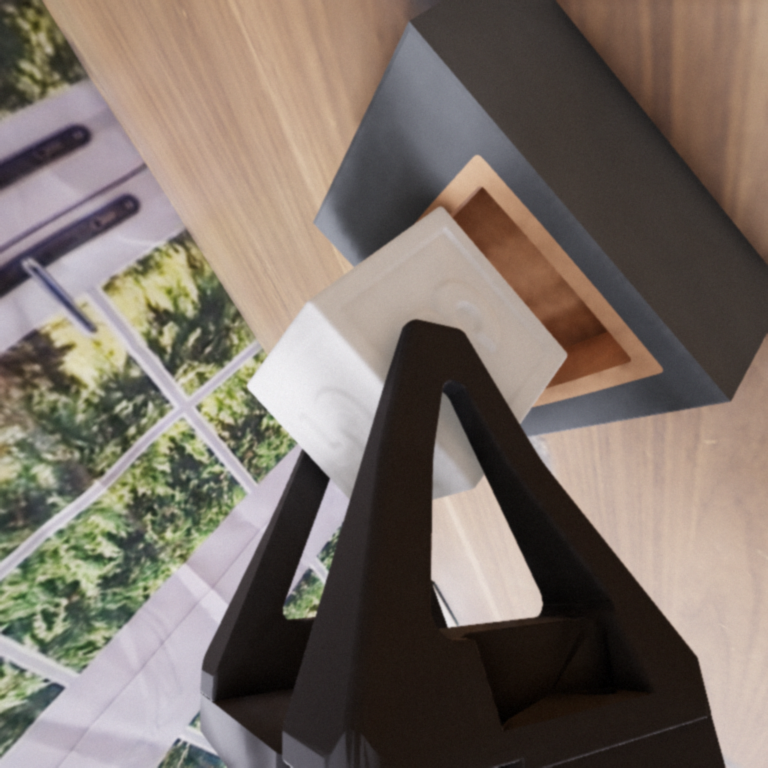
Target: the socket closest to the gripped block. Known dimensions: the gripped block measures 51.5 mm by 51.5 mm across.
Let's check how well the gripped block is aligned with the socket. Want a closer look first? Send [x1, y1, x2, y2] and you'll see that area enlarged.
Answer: [260, 110, 720, 570]
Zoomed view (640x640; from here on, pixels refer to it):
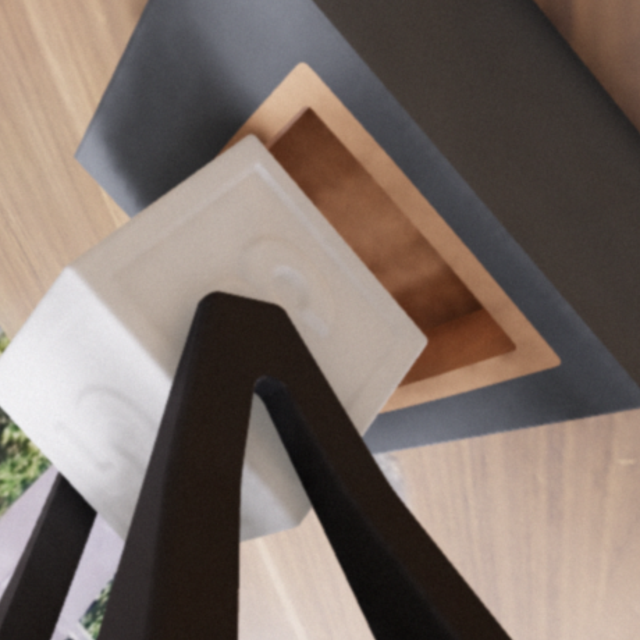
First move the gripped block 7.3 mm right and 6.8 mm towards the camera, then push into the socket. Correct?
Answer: Not yet. Tilt the gripped block's rear end 10.9° away from the camera, pivoting on its leading end. Then make that move, and push it straight in.
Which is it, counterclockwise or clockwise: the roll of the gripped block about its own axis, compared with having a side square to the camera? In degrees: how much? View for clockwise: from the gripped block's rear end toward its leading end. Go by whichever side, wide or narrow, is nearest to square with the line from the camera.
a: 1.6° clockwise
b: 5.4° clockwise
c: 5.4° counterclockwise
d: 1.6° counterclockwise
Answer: b
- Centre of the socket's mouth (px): (323, 283)
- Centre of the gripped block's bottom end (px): (265, 295)
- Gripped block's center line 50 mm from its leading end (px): (117, 441)
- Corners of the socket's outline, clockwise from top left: (306, 100), (522, 350), (335, 406), (178, 235)
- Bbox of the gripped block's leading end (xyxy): [136, 129, 432, 418]
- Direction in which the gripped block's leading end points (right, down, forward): [0.59, -0.58, 0.57]
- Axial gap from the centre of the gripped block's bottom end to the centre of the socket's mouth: 7.3 mm
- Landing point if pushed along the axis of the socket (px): (285, 275)
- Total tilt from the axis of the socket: 11.0°
